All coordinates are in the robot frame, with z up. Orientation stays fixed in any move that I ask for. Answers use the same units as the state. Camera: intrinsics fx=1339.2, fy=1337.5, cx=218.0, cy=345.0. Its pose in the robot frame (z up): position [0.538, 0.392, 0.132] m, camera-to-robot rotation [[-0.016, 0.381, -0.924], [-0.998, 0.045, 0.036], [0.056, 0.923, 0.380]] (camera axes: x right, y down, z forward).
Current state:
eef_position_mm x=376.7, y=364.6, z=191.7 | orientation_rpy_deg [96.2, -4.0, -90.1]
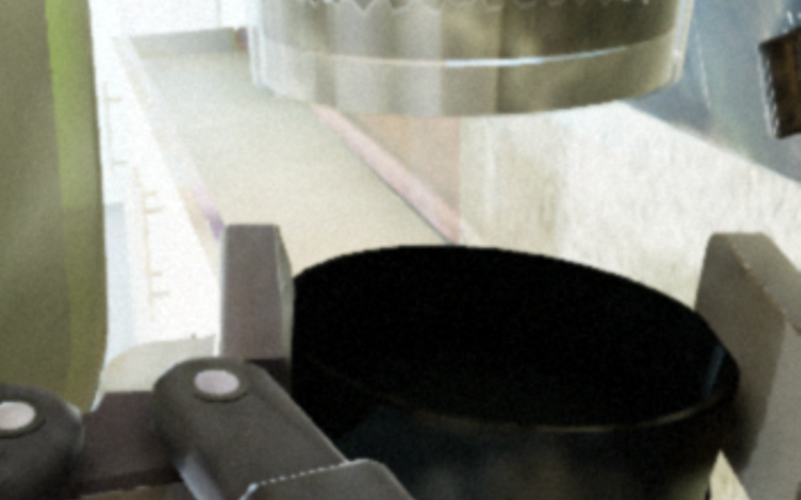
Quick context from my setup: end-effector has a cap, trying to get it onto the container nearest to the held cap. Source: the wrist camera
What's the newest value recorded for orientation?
[96.2, -4.0, -90.1]
